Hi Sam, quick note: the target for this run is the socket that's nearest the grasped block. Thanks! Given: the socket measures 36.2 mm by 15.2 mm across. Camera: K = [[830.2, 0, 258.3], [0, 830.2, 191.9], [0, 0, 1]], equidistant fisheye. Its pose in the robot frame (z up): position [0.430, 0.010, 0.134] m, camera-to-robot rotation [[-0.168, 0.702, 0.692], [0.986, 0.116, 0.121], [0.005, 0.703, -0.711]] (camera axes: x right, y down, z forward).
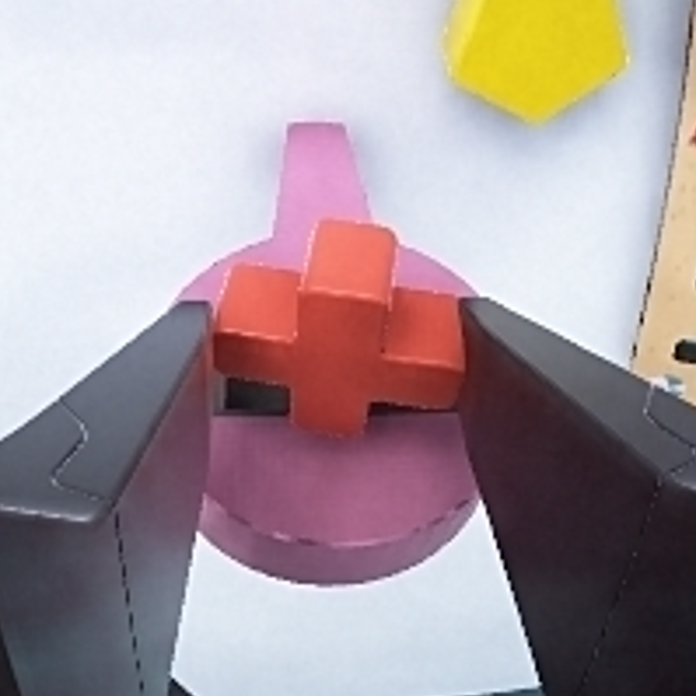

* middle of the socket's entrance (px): (335, 368)
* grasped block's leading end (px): (330, 400)
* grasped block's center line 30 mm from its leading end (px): (349, 271)
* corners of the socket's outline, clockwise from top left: (223, 330), (440, 327), (453, 405), (221, 409)
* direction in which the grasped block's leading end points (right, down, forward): [-0.01, 0.71, 0.70]
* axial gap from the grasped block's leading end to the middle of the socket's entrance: 4 mm
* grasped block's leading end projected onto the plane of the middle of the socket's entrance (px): (328, 415)
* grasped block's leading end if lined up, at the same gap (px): (338, 352)

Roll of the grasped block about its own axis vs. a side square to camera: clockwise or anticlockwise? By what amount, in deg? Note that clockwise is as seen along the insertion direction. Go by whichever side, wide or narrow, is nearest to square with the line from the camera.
clockwise, 1°

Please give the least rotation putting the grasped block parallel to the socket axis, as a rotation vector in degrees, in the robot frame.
[0, 0, 0]

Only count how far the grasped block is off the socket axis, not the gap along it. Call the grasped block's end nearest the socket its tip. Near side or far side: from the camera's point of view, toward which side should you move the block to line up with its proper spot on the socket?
Far side

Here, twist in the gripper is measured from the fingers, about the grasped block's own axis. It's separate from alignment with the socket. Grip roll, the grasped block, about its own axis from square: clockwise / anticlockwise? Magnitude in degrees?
clockwise, 12°

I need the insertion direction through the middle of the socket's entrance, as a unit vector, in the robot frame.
[0.99, 0.16, 0.00]

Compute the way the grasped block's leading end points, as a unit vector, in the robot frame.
[0.99, 0.16, 0.00]

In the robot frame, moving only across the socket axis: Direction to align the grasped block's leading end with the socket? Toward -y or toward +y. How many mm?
+y, 2 mm

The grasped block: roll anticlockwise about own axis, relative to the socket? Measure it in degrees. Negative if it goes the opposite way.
-12

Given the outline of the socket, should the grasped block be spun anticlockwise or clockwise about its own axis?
anticlockwise
